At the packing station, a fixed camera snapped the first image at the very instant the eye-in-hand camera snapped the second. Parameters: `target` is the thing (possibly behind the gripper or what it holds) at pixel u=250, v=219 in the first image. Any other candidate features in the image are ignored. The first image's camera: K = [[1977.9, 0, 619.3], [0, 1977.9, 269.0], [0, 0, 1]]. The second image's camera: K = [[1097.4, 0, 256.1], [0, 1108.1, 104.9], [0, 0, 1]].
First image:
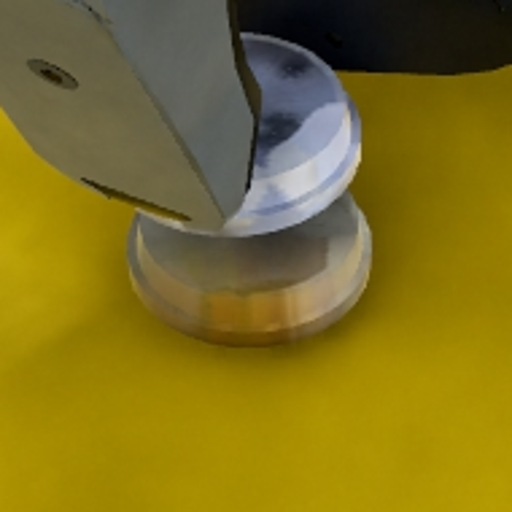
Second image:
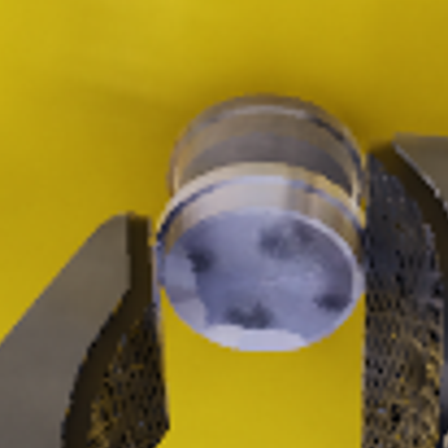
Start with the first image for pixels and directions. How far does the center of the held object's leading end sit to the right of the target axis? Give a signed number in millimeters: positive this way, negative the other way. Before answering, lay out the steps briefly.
Leading end at [234, 152], target at [250, 219]
Gap along the axis ≈ 9.0 mm
Pushed straight on, it lands at [235, 214]
Its miss has a component of 14.2 px to the left
Scale that way ≈ 9.55 px/mm
Offset = 14.2 / 9.55 = 1.5 mm
=> -1.5
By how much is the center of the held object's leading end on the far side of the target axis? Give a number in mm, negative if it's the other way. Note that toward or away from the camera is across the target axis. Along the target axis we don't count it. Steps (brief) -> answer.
The first image: leading end at [234, 152], target at [250, 219]
The second image: leading end at [263, 244], target at [265, 204]
Let g be the gap along the axis, d the offset away from the first image's camera, and s the offset to the right in the first image
s ≈ -1.5 mm
In the first image it looks 6.9 mm out along the axis: 0.71 g + 0.7 d = 6.9
In the second image it looks 4.8 mm out along the axis: 0.67 g - 0.38 d + 0.63 s = 4.8
Solving: g = 9.0 mm, d = 0.7 mm
=> +0.7
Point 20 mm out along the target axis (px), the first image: [248, 75]
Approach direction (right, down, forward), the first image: [-0.12, 0.69, 0.71]
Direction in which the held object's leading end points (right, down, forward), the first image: [-0.09, 0.70, 0.71]
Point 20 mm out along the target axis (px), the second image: [262, 324]
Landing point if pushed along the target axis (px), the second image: [264, 194]
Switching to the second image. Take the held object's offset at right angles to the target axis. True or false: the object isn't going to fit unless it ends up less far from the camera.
False
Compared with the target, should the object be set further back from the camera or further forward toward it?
Further back
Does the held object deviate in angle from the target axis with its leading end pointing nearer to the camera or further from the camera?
Further
